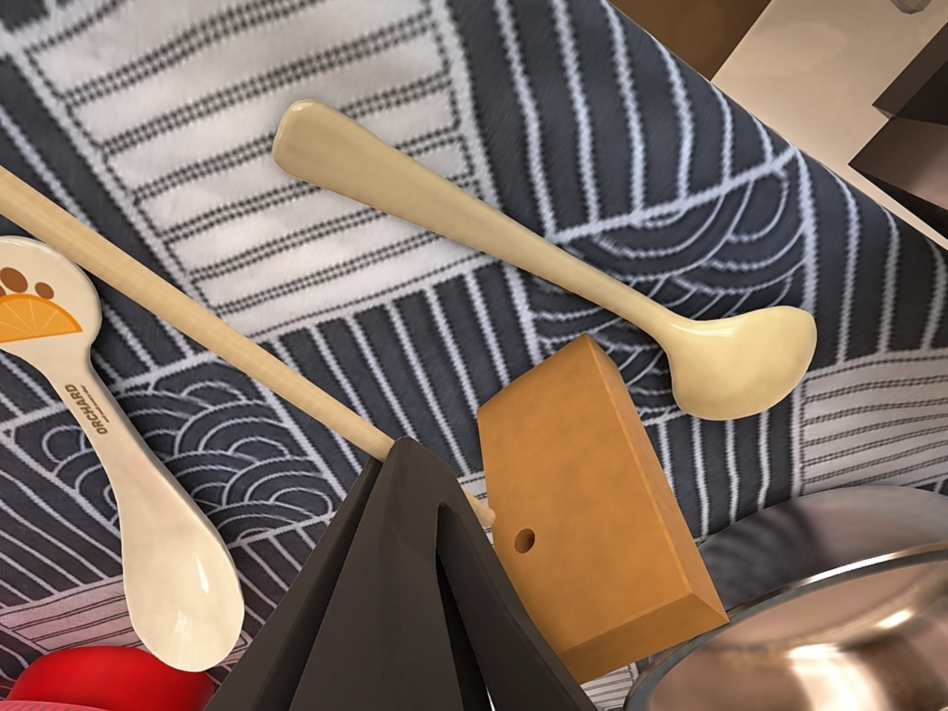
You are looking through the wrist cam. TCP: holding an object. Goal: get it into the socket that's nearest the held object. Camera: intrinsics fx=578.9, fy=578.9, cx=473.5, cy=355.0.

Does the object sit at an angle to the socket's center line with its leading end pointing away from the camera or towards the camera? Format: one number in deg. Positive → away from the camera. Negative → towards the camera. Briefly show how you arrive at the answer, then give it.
If it were straight, the object would be seen about 48° from end-on
It's seen about 44° from end-on
Its tail end leans 48 - 44 = 4° towards the camera, so its leading end points away from the camera
So: 4
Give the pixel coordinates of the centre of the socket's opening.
[524, 540]
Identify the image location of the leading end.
[488, 519]
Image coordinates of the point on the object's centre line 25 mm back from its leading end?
[415, 469]
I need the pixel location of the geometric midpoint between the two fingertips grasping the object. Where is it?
[411, 459]
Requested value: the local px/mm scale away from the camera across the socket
3.2
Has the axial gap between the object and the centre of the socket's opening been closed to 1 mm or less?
no
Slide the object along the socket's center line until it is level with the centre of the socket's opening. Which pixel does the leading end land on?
[518, 539]
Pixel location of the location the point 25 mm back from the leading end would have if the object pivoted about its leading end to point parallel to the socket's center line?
[409, 467]
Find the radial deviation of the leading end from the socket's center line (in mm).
1.9
